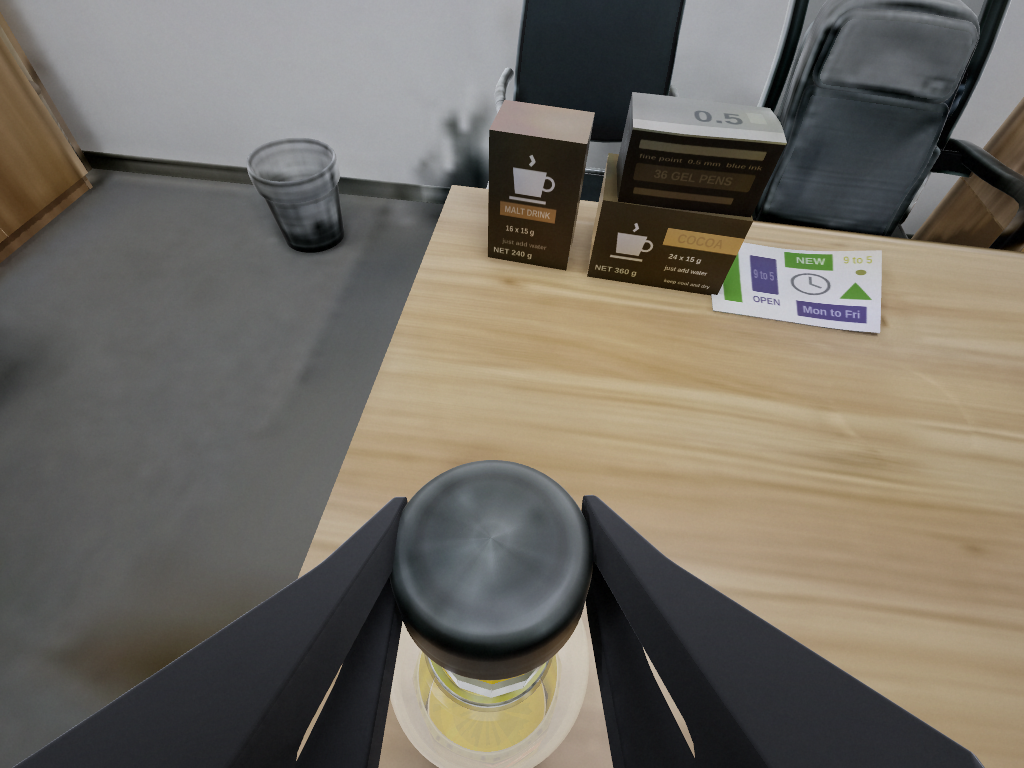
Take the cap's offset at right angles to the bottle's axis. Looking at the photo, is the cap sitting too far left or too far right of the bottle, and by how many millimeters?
Too far left, 0.9 mm
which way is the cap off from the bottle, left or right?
left
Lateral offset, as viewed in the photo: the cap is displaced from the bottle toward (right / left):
Left
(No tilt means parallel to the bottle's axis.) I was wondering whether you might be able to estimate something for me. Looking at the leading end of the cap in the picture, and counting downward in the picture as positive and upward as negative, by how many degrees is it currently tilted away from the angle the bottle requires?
+5°
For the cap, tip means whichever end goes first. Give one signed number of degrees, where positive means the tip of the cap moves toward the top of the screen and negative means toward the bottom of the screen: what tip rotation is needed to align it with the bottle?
5
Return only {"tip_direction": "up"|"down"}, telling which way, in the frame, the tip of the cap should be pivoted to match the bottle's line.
{"tip_direction": "up"}
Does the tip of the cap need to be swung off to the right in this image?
No.
